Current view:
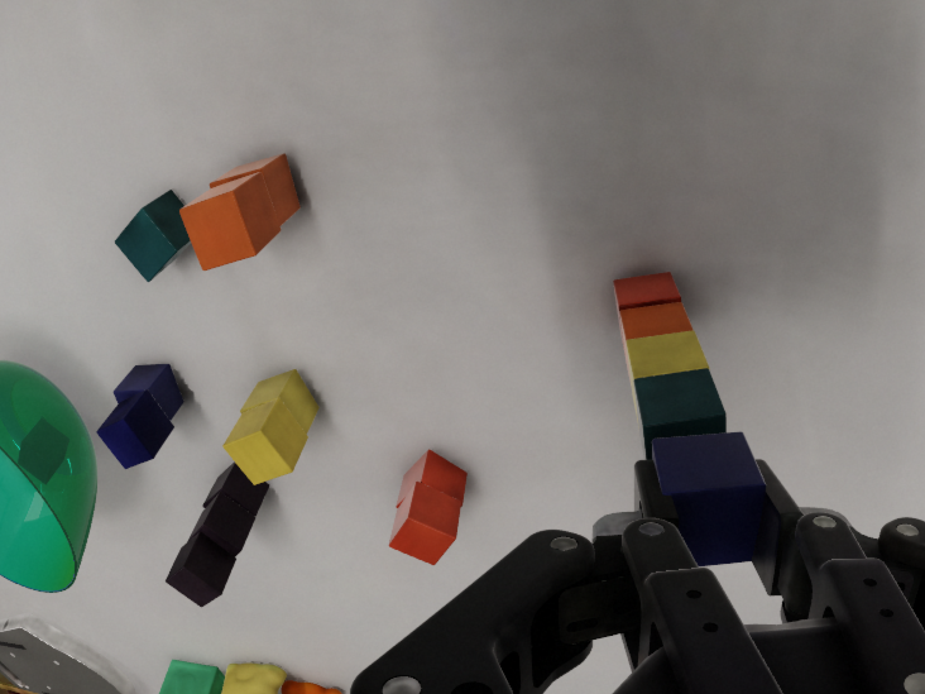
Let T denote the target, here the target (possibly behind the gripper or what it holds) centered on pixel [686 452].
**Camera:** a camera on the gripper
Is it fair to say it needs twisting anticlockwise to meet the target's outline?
Yes
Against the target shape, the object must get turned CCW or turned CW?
CCW
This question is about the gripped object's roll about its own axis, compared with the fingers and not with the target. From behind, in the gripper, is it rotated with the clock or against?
against
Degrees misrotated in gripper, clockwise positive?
-5°
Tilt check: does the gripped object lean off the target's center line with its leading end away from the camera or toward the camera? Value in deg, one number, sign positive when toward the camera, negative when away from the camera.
-8
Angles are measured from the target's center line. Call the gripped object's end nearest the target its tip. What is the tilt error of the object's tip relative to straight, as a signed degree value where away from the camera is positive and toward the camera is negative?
+8°
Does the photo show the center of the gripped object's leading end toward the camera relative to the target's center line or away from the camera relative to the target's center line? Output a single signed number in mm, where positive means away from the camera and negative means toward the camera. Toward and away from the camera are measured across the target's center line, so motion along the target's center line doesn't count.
-5.4
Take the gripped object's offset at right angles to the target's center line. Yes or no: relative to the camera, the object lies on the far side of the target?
No
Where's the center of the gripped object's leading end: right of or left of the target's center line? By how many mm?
1.4 mm right
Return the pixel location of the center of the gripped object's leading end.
x=697, y=472
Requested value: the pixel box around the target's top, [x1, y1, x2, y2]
[642, 412, 727, 488]
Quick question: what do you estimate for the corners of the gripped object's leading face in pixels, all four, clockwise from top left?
x=651, y=437, x=743, y=430, x=738, y=503, x=652, y=510
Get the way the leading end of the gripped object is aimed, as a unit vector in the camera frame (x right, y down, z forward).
[0.00, -0.47, 0.88]
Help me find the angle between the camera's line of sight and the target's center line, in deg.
42
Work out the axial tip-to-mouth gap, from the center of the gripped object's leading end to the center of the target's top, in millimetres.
15.2
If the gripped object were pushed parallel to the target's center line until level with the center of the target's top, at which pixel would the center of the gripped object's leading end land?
x=687, y=438
